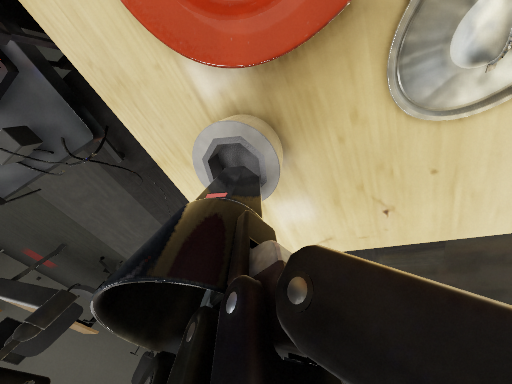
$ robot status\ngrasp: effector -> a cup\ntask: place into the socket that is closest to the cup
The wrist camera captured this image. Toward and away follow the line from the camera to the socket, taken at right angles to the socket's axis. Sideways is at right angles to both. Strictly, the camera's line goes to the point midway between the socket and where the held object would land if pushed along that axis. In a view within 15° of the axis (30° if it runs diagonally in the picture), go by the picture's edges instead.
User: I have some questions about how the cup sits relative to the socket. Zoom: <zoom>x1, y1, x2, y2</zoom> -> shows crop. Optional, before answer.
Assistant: <zoom>100, 90, 340, 330</zoom>
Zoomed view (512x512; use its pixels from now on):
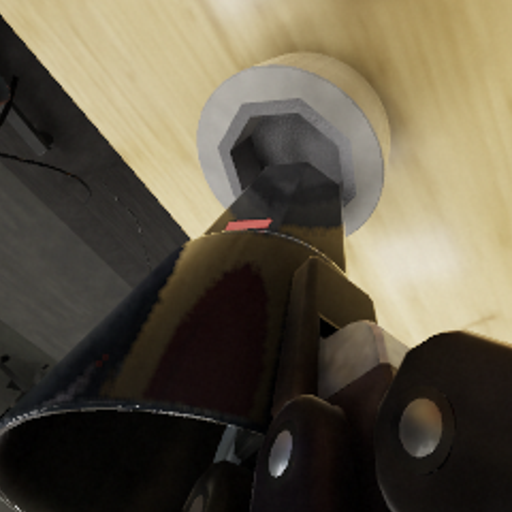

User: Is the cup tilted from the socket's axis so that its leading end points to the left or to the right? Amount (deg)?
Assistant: 5° left

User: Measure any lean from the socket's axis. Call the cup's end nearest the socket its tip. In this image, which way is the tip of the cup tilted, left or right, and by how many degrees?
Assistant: Left, 5 degrees

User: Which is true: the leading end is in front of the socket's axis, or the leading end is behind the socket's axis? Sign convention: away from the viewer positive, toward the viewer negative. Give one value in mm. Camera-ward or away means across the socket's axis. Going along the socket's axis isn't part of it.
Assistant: 12.1

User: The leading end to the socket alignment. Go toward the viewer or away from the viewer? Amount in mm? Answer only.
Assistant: 12.1 mm toward

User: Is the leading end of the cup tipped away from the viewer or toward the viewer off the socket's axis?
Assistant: Away

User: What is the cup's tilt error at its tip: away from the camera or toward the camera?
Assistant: The tip is off by 8° away from the camera.

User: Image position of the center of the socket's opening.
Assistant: [286, 171]

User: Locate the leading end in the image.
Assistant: [296, 206]

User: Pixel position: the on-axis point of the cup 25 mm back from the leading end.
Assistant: [288, 230]

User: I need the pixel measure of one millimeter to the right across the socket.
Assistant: 1.9

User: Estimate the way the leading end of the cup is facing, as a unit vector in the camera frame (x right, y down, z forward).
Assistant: [0.06, -0.49, 0.87]

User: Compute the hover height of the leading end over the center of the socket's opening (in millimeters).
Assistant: 5.3

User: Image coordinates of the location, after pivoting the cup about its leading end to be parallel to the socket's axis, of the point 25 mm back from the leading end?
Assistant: [281, 233]

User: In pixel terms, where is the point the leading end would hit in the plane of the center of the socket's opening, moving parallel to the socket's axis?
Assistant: [299, 201]
